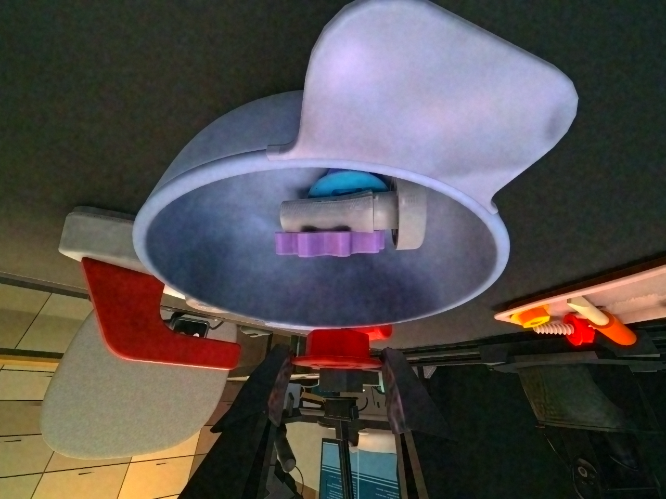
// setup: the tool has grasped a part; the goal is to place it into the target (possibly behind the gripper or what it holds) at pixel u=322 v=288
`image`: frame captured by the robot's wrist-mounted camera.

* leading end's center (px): [337, 334]
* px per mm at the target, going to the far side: 1.0
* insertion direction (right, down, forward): [0.03, -0.86, 0.51]
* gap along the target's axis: 12.0 mm
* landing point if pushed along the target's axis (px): [337, 307]
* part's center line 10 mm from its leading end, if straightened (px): [336, 359]
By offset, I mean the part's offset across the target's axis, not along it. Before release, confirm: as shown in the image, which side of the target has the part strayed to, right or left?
Right
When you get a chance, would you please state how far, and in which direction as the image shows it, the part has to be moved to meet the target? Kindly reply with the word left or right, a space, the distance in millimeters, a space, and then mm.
left 6.4 mm
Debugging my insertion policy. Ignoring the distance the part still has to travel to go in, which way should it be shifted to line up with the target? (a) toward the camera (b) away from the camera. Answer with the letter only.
a
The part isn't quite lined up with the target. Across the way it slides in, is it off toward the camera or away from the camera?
away
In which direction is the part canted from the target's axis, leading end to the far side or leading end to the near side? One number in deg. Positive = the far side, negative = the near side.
-1.4
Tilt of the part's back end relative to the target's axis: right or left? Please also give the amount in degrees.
0.2 degrees left
